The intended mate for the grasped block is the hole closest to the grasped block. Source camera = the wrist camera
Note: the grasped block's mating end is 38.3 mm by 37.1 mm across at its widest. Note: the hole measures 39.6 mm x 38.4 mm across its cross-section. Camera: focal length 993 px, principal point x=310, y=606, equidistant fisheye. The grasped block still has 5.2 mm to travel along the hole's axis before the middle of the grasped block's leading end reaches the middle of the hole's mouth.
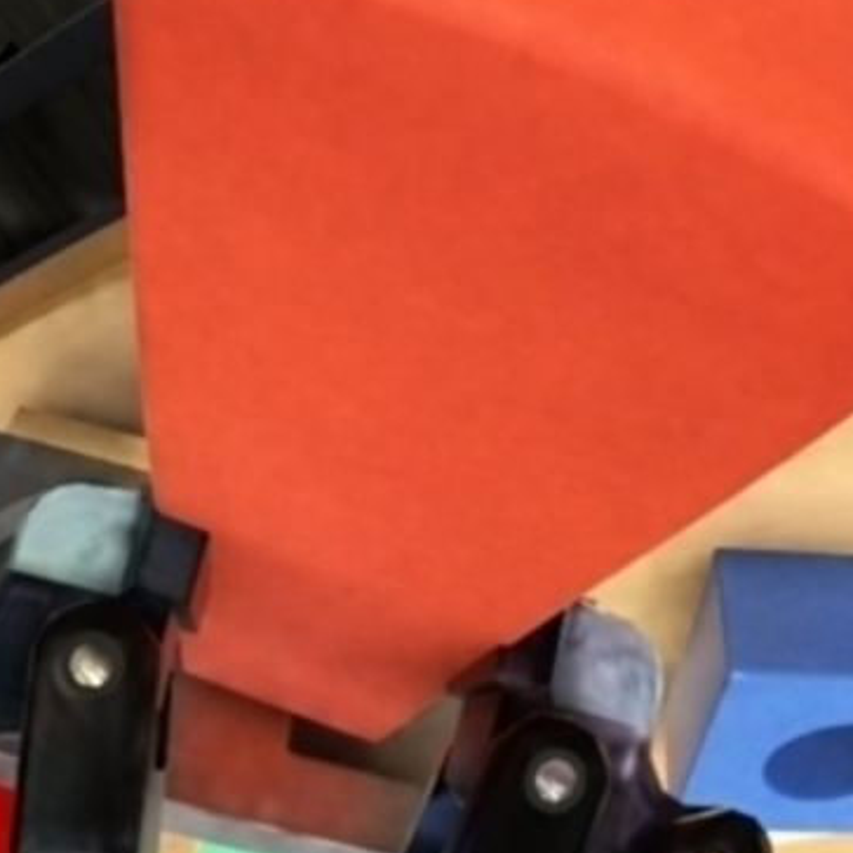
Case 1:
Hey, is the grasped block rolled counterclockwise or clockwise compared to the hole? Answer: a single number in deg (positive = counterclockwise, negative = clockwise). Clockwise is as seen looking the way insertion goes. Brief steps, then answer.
Across its leading end, its midline runs from x=219, y=573 to x=411, y=645
Matched to the hole, that would run from x=215, y=584 to x=414, y=635
So it's rolled about 6° clockwise
Answer: -6
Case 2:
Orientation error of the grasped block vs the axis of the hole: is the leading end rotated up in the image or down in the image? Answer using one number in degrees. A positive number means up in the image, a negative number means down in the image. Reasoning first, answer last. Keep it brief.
Leading end at x=315, y=609
50 mm back along its center line: x=357, y=520
If it were straight, that would be at x=391, y=462
The difference has a component of 57.8 px down in the image
At about 6.42 px/mm, that's 57.8 / 6.42 = 9.0 mm
Its tail end leans asin(9.0 / 50) = 10° that way, so its leading end points up in the image
Answer: 10
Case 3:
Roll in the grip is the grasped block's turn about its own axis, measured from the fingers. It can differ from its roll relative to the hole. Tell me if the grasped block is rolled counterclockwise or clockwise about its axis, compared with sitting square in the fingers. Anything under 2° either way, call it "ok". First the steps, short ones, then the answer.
Across its leading end, its midline runs from x=219, y=573 to x=411, y=645
Square in the fingers, that would run from x=215, y=583 to x=414, y=635
So it's rolled about 6° clockwise
Answer: clockwise
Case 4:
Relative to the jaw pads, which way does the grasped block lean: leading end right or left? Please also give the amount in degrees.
0°
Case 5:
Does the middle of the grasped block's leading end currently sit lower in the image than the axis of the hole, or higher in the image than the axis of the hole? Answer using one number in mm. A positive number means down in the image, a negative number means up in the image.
-9.8
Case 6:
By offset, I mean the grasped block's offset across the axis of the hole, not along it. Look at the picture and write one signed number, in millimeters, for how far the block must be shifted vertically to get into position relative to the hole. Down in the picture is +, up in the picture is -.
+9.8 mm
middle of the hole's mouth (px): x=406, y=677
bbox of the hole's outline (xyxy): [284, 557, 514, 802]
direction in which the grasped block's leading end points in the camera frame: [-0.11, 0.24, 0.97]
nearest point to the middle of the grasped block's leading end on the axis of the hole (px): x=414, y=667
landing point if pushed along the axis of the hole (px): x=310, y=620
